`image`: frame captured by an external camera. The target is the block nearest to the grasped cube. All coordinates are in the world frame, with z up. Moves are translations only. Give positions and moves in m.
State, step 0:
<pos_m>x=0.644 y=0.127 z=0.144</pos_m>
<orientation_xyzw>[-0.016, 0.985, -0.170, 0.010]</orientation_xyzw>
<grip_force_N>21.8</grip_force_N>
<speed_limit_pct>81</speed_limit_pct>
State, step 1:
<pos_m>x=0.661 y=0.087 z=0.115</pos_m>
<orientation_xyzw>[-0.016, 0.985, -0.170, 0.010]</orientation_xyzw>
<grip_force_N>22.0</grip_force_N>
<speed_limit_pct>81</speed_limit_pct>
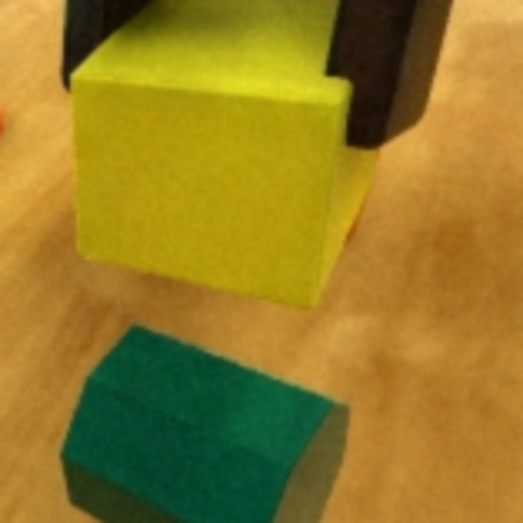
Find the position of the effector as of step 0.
x=0.644 y=0.127 z=0.144

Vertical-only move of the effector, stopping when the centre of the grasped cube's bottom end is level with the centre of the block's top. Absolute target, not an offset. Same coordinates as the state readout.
x=0.661 y=0.087 z=0.082
